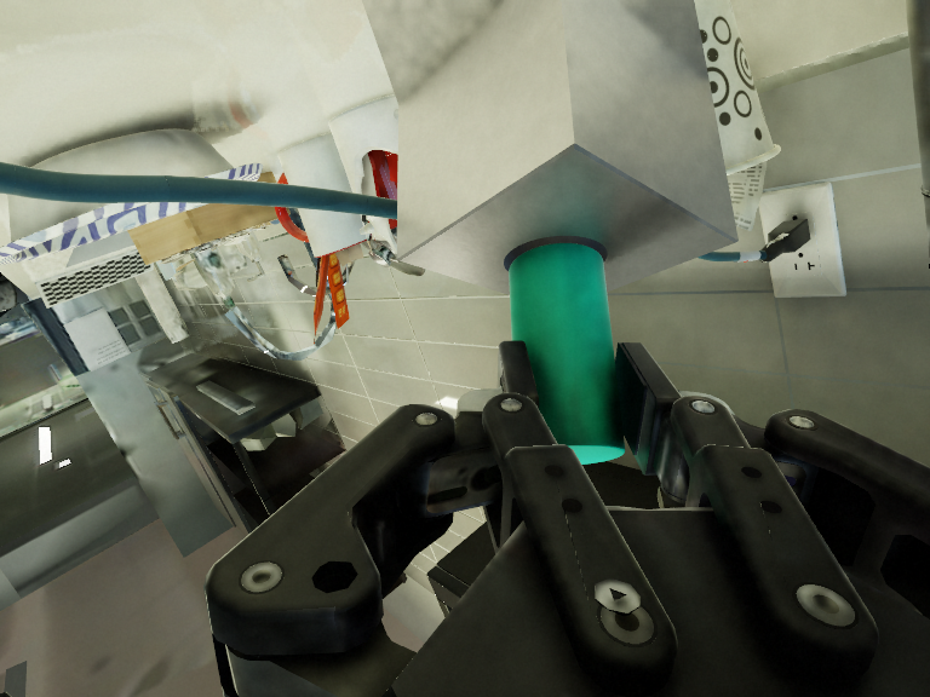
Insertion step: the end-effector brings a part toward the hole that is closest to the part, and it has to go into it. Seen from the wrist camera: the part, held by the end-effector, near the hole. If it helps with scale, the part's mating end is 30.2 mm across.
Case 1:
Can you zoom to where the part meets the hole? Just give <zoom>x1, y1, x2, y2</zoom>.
<zoom>330, 220, 650, 540</zoom>
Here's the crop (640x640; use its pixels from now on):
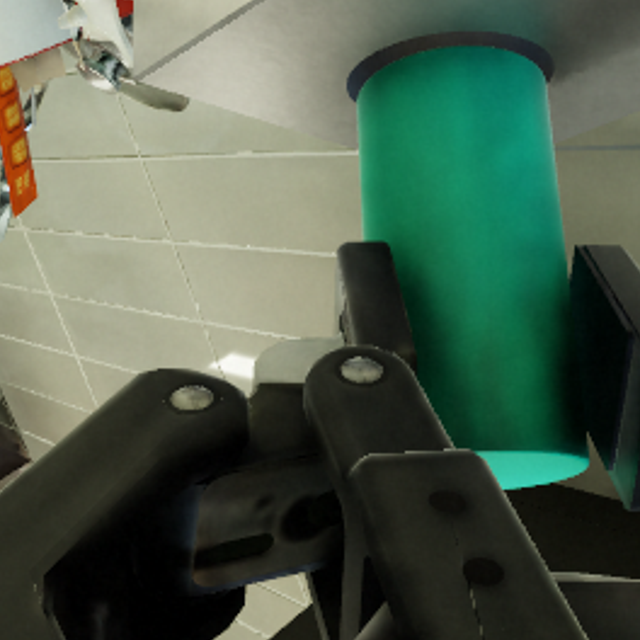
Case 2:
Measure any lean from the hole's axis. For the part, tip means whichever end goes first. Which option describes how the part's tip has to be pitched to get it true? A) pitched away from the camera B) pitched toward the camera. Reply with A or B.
B
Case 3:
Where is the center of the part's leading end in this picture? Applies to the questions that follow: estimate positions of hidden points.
(449,93)
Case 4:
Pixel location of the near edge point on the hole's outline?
(445,31)
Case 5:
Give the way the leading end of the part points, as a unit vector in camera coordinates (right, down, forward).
[-0.02, -0.93, 0.37]
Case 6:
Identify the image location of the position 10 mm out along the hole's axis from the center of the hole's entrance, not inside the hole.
(453,138)
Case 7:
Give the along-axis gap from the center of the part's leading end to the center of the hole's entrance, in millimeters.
1.3
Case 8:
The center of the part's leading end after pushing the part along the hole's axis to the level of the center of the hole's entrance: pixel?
(449,86)
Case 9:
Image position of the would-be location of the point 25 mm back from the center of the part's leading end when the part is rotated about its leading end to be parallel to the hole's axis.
(461,241)
